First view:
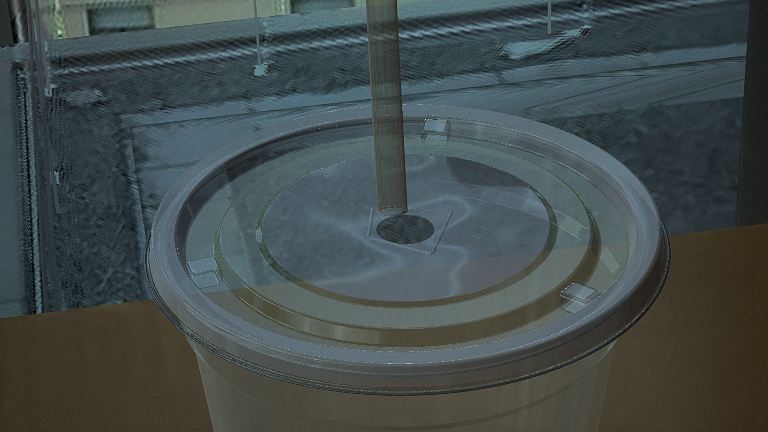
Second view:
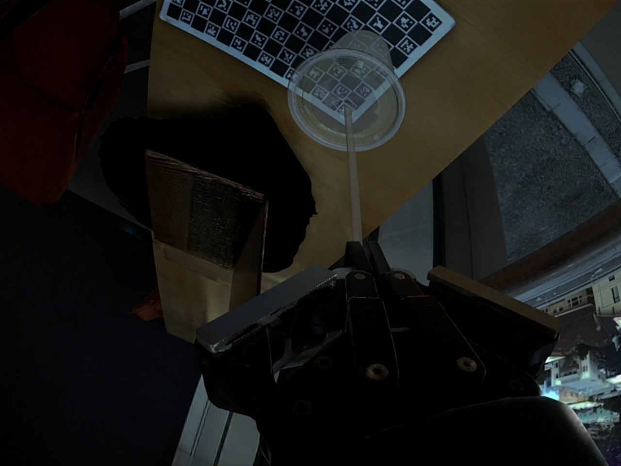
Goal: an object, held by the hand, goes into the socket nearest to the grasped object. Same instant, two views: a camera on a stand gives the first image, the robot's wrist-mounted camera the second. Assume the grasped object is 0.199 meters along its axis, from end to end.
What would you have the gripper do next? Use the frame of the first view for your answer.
Tilt the object's tail end 14° nearer to the camera, pivoting on its leading end. Move the object 3.9 mm to the right. Then push it straight in.
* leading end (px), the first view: (392, 211)
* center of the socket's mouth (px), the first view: (413, 226)
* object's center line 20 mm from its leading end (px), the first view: (387, 110)
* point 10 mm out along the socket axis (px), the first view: (411, 181)
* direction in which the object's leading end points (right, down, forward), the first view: [0.05, 0.96, 0.28]
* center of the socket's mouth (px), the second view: (343, 106)
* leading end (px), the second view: (347, 106)
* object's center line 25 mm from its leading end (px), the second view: (349, 126)
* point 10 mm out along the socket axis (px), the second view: (341, 112)
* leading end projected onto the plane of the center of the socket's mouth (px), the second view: (347, 104)
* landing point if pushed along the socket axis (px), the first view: (393, 224)
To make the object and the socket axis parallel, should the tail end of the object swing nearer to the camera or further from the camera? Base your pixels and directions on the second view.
nearer
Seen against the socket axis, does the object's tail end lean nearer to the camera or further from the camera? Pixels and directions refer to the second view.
further
